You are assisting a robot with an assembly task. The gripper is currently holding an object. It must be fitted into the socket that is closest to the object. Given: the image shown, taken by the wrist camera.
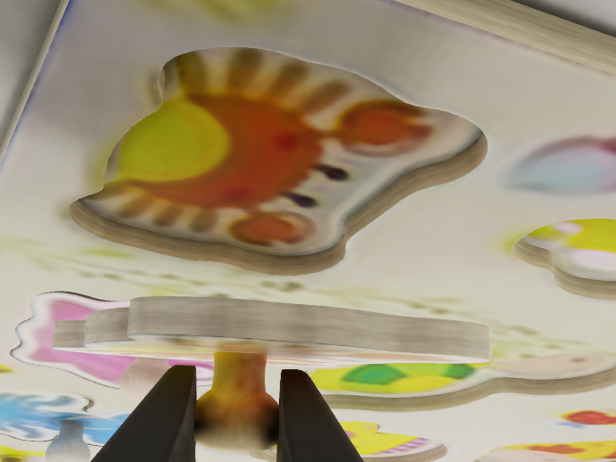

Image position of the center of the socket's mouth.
(263, 186)

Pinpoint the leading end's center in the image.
(251, 325)

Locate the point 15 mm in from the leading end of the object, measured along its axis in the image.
(245, 446)

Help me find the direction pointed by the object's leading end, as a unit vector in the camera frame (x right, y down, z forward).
[0.05, -0.96, 0.28]

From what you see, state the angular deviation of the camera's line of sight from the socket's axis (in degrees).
62 degrees

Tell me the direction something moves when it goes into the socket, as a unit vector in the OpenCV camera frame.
[0.06, -0.86, 0.51]

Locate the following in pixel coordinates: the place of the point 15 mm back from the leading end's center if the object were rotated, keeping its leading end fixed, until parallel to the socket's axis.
(244, 444)

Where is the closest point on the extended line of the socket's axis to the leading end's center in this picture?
(254, 320)

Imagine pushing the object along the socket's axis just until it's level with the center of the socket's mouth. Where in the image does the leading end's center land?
(260, 192)

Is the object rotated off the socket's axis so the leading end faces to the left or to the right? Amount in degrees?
left, 1 degree

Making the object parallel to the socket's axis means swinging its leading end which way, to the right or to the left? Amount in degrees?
right, 1 degree

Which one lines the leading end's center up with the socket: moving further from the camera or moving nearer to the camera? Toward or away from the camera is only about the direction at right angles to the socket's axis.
nearer

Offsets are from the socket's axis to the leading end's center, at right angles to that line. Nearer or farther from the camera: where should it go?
nearer

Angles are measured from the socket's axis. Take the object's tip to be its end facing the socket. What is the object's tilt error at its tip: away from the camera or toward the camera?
The tip is off by 15° toward the camera.

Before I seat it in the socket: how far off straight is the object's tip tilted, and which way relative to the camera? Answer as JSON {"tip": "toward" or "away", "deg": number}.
{"tip": "toward", "deg": 15}
